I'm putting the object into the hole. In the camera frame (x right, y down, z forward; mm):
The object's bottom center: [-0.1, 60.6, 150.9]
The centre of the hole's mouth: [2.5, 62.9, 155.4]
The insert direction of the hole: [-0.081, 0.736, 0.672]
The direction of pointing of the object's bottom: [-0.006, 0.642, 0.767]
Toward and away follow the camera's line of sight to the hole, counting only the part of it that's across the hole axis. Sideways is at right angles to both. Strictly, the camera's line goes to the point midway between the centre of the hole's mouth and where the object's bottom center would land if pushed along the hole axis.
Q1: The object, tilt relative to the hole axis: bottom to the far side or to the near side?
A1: far side

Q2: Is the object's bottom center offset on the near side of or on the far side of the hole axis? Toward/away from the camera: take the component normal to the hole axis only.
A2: near side

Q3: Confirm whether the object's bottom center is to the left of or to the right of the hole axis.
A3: left

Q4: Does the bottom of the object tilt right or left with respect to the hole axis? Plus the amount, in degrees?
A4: right, 3°
